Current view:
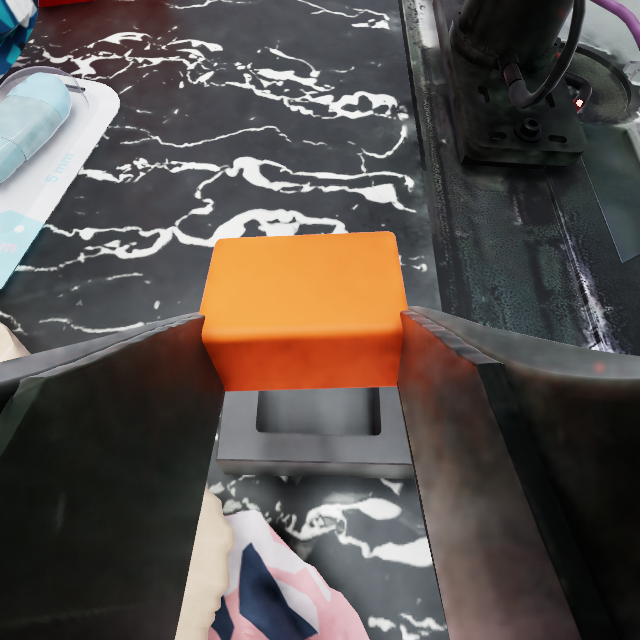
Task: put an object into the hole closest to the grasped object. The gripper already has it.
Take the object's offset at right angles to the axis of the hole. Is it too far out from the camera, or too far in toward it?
Too far in toward the camera, 7.8 mm.
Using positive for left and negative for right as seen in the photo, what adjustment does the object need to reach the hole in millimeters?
-4.9 mm
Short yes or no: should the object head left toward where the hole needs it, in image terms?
No
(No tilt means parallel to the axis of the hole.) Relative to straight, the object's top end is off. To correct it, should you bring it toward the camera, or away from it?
toward
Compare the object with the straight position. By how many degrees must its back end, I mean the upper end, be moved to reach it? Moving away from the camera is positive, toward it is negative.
-11°
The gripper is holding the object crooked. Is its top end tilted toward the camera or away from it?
away
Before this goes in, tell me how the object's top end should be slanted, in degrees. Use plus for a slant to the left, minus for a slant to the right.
-7°
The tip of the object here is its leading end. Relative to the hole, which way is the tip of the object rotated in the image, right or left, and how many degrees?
Right, 7 degrees
